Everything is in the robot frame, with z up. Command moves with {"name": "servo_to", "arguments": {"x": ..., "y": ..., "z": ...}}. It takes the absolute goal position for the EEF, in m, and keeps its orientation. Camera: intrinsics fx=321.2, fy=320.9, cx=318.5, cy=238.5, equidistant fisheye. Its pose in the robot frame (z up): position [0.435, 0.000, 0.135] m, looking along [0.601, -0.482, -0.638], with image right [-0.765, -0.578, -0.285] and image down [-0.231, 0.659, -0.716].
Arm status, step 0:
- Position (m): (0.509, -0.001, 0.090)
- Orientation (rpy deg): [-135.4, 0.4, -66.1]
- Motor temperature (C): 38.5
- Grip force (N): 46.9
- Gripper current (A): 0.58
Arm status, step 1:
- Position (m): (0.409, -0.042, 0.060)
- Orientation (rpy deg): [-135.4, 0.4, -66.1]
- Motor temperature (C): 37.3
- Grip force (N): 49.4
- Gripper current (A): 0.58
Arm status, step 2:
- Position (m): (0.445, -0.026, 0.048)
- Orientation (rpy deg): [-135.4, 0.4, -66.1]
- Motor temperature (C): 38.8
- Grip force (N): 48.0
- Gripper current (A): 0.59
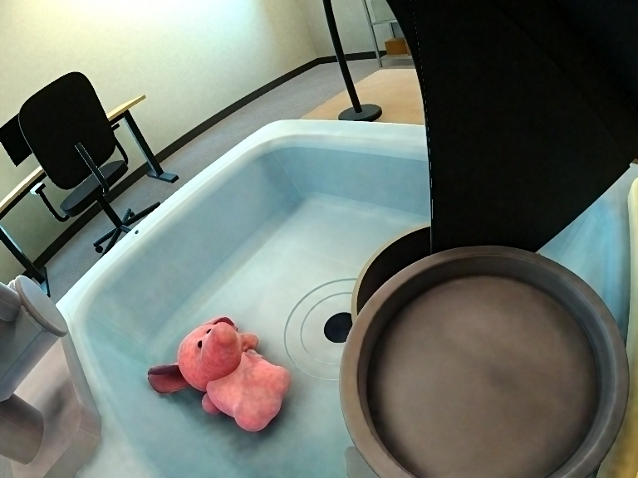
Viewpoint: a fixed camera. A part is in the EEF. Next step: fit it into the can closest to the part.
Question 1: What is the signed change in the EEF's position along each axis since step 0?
(-0.064, -0.025, -0.042)
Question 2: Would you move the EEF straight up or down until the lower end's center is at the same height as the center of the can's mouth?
{"name": "servo_to", "arguments": {"x": 0.445, "y": -0.026, "z": 0.043}}
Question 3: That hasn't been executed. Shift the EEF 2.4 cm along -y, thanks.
{"name": "servo_to", "arguments": {"x": 0.445, "y": -0.050, "z": 0.048}}
